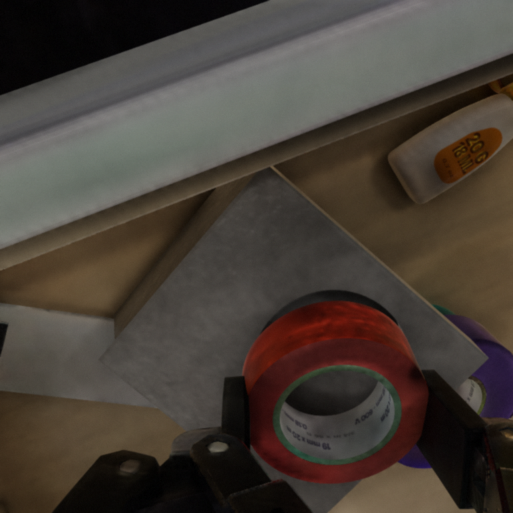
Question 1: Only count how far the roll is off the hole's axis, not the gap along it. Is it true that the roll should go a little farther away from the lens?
Yes

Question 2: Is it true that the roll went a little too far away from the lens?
No

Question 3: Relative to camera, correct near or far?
Far

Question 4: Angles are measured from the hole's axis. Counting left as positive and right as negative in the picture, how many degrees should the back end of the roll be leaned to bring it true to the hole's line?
4°

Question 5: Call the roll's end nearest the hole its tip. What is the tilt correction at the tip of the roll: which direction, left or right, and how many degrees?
Right, 4°

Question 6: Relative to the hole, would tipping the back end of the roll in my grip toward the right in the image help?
No

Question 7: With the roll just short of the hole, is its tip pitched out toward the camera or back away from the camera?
Out toward the camera

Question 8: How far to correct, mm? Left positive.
-1.7 mm

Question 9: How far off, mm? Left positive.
1.7 mm

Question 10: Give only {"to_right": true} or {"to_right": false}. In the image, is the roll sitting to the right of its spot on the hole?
{"to_right": false}
